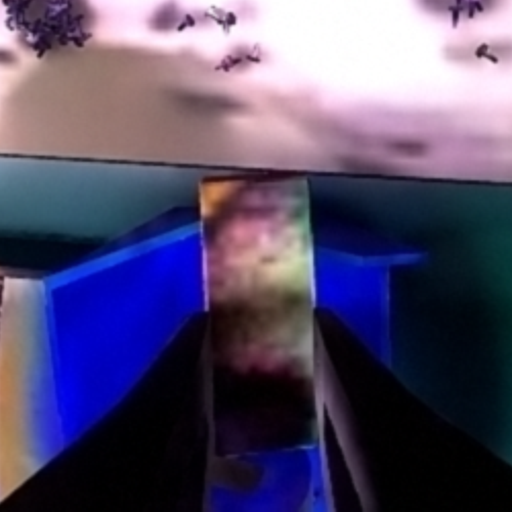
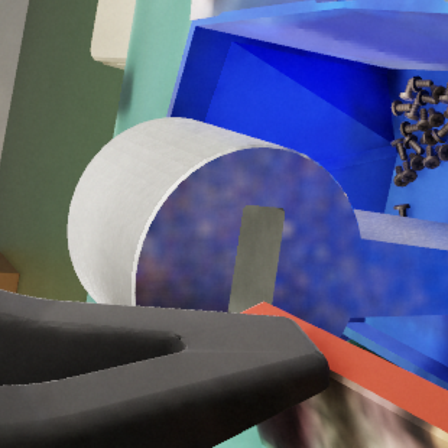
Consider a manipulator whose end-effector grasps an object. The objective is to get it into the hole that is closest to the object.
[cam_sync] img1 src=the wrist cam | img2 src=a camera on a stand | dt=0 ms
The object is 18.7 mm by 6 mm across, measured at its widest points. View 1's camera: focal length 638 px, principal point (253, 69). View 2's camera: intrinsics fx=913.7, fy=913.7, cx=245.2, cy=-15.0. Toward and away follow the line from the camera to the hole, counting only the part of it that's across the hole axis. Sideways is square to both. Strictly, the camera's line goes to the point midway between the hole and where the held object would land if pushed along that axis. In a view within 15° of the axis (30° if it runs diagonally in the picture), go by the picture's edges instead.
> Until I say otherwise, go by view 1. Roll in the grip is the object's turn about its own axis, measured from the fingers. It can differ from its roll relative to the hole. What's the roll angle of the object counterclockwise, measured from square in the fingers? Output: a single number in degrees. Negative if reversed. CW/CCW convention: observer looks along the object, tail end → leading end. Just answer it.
6
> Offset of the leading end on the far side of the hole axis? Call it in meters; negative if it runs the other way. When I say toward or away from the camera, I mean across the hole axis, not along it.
-0.0050
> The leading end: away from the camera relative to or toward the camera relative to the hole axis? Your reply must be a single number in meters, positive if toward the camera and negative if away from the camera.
0.0050
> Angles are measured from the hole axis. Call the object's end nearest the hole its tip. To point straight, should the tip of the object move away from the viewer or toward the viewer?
away
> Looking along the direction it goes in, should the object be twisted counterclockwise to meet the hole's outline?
No.
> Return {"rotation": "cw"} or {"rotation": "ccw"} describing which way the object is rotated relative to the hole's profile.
{"rotation": "ccw"}
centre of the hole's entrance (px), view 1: (209, 468)
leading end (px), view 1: (265, 443)
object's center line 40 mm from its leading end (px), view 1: (255, 217)
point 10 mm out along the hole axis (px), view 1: (208, 418)
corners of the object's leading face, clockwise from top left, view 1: (211, 438), (314, 427), (321, 448), (212, 460)
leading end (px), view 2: (261, 371)
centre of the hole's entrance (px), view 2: (255, 273)
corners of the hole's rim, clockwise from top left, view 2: (243, 204), (285, 208), (266, 342), (223, 341)
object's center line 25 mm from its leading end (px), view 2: (371, 439)
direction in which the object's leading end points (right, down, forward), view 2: [-0.49, 0.06, 0.87]
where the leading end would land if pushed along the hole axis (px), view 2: (236, 350)
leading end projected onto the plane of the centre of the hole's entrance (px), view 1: (266, 486)
